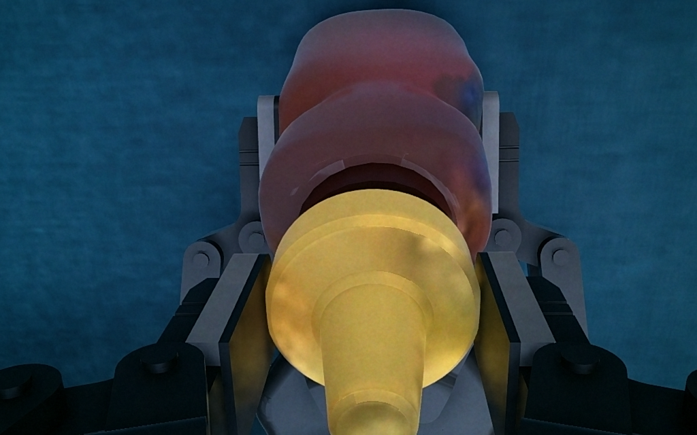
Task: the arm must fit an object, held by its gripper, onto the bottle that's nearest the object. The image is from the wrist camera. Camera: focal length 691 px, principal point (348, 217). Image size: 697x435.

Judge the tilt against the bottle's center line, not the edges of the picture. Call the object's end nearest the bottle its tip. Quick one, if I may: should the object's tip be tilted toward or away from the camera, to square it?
Toward
